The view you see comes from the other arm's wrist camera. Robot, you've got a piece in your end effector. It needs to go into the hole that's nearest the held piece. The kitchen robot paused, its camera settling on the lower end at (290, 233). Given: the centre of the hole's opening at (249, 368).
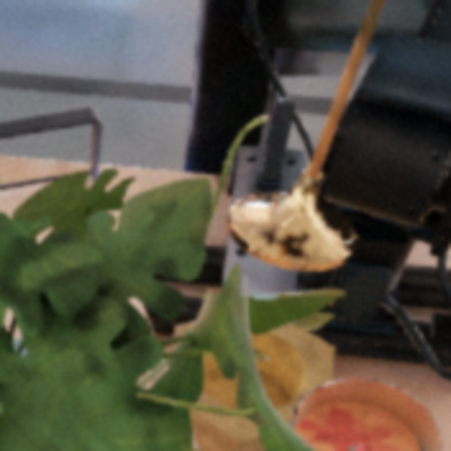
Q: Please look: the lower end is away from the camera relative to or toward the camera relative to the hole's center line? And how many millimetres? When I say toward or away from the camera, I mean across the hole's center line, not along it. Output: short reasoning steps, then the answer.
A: Lower end at (290, 233), hole at (249, 368)
Gap along the axis ≈ 87.6 mm
Pushed straight in, it lands at (254, 356)
Its miss has a component of 12.9 px away from the camera
Scale that way ≈ 1.2 px/mm
Offset = 12.9 / 1.2 = 10.8 mm
Answer: Away, 10.8 mm
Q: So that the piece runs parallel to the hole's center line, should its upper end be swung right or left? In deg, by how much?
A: Left, 4 deg
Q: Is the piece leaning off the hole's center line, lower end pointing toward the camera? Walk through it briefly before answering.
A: If it were straight, the piece would be seen about 54° from end-on
It's seen about 62° from end-on
Its upper end leans 62 - 54 = 8° away from the camera, so its lower end points toward the camera
Answer: Yes
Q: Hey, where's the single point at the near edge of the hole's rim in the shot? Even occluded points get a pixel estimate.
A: (237, 410)
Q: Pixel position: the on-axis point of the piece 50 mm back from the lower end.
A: (327, 134)
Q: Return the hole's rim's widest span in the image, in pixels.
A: 114 px
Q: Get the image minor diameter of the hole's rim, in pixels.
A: 83 px
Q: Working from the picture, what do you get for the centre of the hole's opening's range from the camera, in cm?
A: 54.2 cm
